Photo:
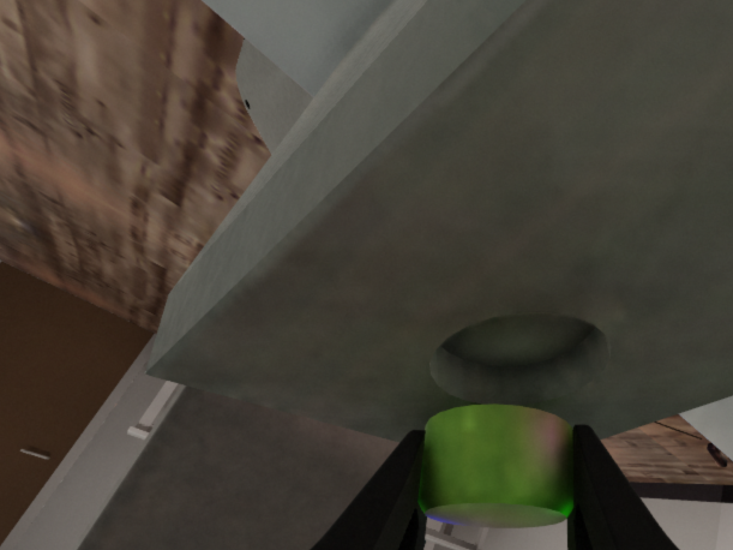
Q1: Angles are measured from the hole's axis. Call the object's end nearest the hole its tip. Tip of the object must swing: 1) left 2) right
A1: 1

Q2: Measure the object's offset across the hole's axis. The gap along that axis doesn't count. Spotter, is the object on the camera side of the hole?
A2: No

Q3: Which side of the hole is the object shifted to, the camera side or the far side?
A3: The far side, 12 mm.

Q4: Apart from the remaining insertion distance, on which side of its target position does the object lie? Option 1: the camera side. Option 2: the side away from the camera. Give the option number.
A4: 2

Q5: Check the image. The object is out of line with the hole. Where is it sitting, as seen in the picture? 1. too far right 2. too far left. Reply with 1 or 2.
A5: 2

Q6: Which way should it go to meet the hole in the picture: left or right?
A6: Right
